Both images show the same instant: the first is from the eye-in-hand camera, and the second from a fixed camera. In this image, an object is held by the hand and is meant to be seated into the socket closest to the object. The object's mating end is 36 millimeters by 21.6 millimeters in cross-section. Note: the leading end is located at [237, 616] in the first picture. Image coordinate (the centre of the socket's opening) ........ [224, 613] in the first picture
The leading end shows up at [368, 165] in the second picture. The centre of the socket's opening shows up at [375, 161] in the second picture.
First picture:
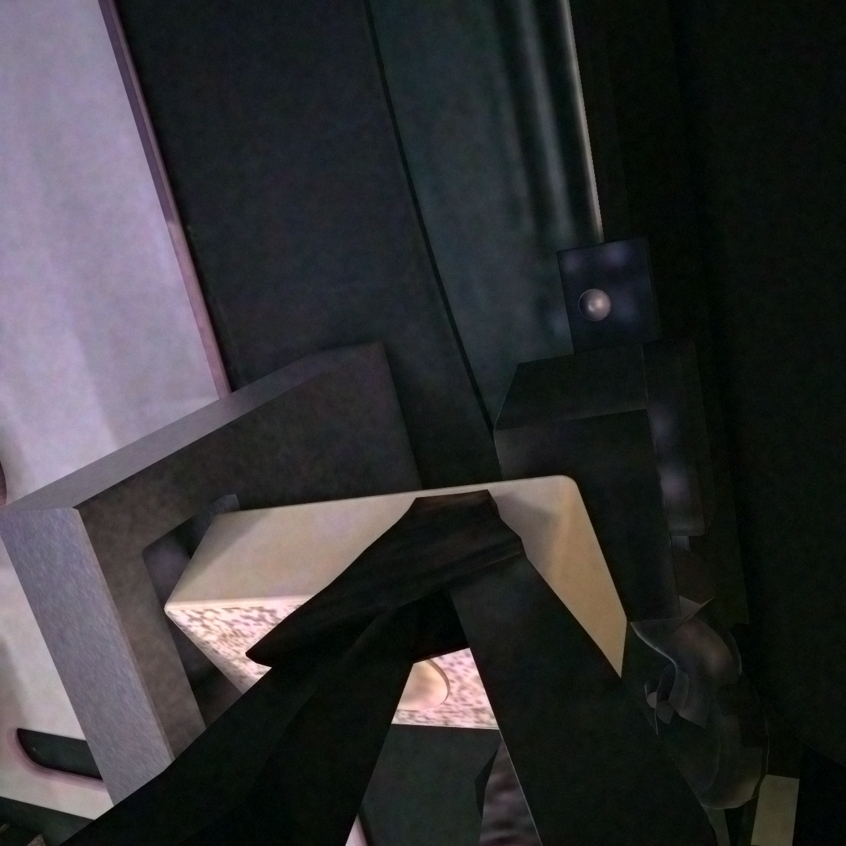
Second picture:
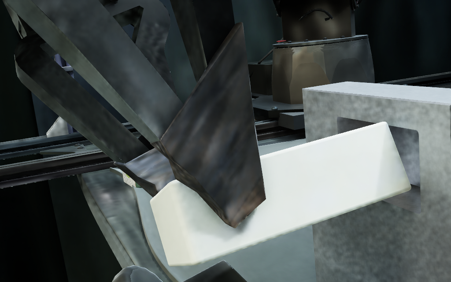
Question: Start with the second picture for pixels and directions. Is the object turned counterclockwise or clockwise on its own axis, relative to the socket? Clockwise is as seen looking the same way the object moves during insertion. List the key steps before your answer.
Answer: Across its leading end, its midline runs from [357, 134] to [379, 197]
Matched to the socket, that would run from [365, 133] to [371, 196]
So it's rolled about 23° counterclockwise
Answer: Counterclockwise

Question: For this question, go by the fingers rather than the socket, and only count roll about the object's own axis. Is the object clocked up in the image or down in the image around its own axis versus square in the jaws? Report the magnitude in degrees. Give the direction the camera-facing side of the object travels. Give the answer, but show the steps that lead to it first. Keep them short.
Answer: Across its leading end, its midline runs from [357, 134] to [379, 197]
Square in the fingers, that would run from [359, 133] to [377, 197]
So it's rolled about 8° up in the image
Answer: Up, 8°

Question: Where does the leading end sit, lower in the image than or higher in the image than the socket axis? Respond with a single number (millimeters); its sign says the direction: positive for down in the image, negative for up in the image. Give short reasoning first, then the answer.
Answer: Leading end at [368, 165], socket at [375, 161]
Gap along the axis ≈ 1.5 mm
Pushed straight in, it lands at [372, 164]
Its miss has a component of 3.1 px down in the image
Scale that way ≈ 3.08 px/mm
Offset = 3.1 / 3.08 = 1.0 mm
Answer: +1.0

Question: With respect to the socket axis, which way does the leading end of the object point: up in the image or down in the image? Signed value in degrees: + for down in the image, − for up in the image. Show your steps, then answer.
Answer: Leading end at [368, 165]
50 mm back along its center line: [231, 208]
If it were straight, that would be at [228, 198]
The difference has a component of 11.0 px down in the image
At about 3.46 px/mm, that's 11.0 / 3.46 = 3.2 mm
Its back end leans asin(3.2 / 50) = 4° that way, so its leading end points up in the image
Answer: -4

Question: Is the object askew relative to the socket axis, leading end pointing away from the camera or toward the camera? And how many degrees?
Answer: 0°

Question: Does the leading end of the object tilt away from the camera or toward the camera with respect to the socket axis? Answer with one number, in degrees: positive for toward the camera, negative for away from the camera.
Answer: 0

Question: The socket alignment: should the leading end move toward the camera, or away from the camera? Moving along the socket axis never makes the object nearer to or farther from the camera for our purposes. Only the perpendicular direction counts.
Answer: Toward

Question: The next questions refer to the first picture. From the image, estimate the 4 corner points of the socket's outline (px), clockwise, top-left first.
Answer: [139, 550], [234, 489], [293, 665], [213, 747]

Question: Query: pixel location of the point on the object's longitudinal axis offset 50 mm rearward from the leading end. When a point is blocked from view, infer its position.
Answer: [477, 606]

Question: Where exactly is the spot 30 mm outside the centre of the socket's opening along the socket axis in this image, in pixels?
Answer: [354, 617]

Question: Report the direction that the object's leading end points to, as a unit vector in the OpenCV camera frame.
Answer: [-0.88, 0.14, 0.46]

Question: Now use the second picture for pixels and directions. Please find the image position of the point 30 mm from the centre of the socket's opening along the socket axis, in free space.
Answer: [294, 179]

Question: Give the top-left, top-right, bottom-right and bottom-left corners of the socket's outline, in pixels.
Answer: [336, 116], [418, 130], [421, 215], [340, 184]

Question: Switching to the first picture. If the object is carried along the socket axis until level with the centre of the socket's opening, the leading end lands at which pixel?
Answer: [232, 616]
